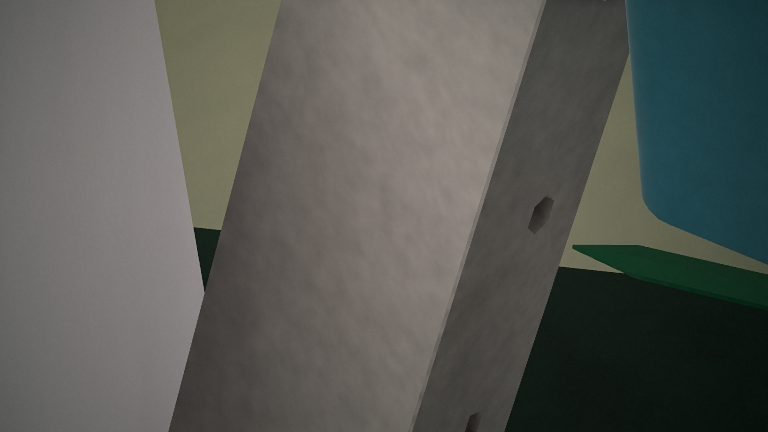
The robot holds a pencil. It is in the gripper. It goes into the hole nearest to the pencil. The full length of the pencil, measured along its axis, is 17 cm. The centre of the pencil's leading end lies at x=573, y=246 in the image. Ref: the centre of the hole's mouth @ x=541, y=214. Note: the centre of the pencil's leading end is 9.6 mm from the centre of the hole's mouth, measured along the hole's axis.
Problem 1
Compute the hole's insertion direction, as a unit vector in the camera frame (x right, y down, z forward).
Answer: [-0.79, -0.41, 0.45]

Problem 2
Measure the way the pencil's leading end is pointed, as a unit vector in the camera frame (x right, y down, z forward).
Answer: [-0.72, -0.17, 0.67]

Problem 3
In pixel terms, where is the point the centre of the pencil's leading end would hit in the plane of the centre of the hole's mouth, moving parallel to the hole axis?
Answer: x=536, y=228

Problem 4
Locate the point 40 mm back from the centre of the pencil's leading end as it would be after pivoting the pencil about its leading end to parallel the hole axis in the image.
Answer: x=737, y=329

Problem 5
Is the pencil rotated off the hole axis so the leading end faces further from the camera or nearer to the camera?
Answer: Further

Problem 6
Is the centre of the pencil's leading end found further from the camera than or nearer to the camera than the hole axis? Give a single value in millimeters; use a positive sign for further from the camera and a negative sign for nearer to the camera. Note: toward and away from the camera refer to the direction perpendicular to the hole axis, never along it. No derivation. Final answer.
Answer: 0.9

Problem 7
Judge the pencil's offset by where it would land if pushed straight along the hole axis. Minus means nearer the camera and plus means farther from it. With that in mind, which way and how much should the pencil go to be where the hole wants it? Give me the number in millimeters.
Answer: -0.9 mm

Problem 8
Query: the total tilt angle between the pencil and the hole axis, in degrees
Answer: 19 deg
